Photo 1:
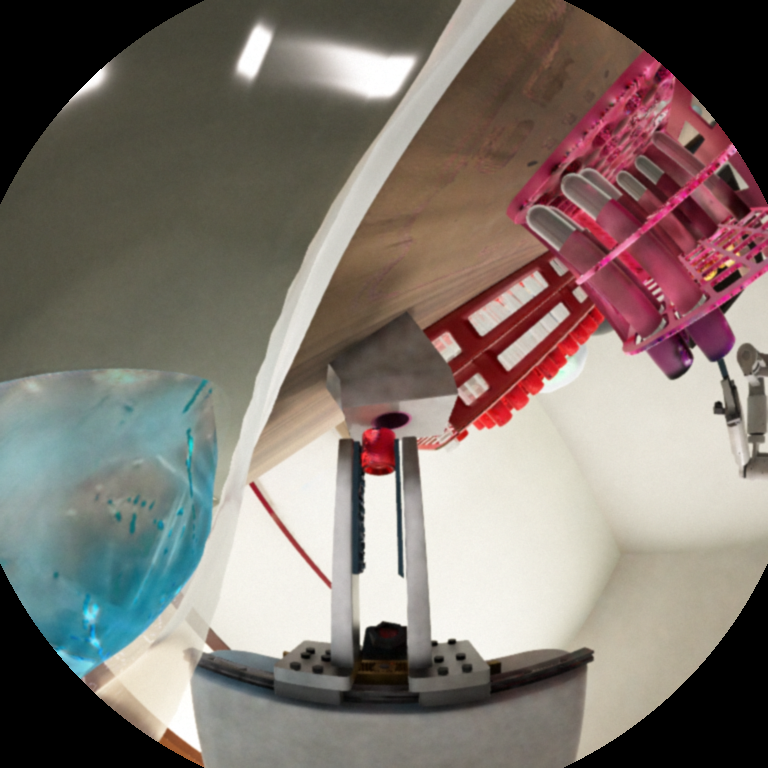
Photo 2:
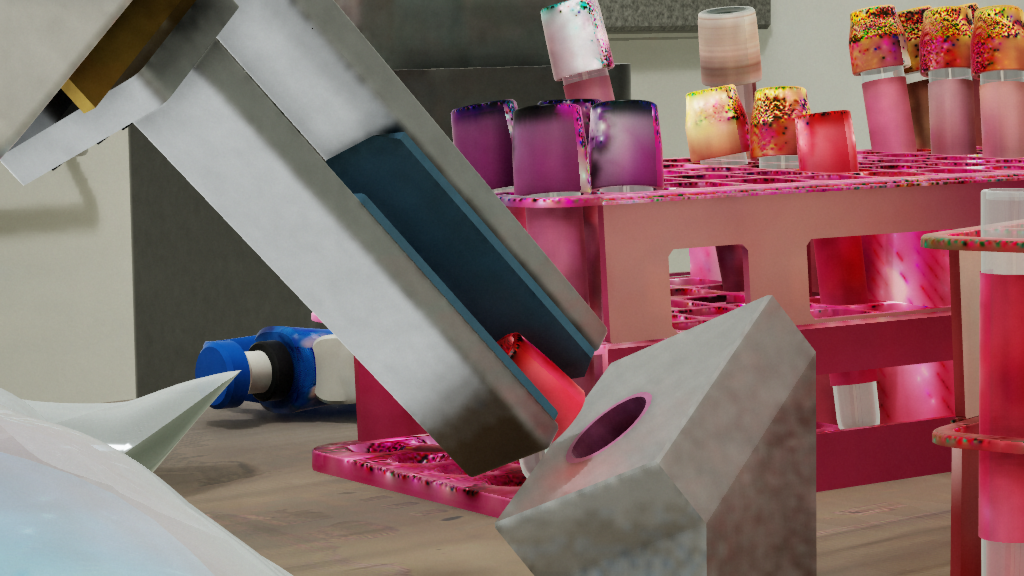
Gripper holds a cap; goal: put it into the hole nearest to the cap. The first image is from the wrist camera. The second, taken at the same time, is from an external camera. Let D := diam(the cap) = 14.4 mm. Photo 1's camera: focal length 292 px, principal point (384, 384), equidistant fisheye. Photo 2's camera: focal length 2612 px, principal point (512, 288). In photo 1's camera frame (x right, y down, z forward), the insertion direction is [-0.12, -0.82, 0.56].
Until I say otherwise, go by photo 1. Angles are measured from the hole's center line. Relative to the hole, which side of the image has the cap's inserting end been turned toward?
Right
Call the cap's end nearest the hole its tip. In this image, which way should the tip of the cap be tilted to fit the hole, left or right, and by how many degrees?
Left, 6 degrees
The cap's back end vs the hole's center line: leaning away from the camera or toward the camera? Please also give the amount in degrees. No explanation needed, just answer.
toward, 5°
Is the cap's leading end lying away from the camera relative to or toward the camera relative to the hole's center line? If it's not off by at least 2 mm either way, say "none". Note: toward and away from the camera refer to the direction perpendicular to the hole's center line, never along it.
toward
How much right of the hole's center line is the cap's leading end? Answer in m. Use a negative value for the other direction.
-0.0064
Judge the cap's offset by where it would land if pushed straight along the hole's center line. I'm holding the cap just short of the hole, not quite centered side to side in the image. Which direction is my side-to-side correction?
Rightward.
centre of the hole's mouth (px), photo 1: (391, 421)
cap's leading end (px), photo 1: (378, 435)
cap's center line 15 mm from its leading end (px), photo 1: (378, 467)
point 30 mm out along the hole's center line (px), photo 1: (401, 485)
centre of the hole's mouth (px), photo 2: (608, 427)
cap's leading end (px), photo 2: (556, 422)
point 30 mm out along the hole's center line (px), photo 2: (505, 297)
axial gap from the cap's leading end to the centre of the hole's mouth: 0.0074 m
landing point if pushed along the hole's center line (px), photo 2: (582, 454)
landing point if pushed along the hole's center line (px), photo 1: (376, 420)
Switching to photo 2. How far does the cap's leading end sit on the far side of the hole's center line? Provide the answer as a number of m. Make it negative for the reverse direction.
-0.0027
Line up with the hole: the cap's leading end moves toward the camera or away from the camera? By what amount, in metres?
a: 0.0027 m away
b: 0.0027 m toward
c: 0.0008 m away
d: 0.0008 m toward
a
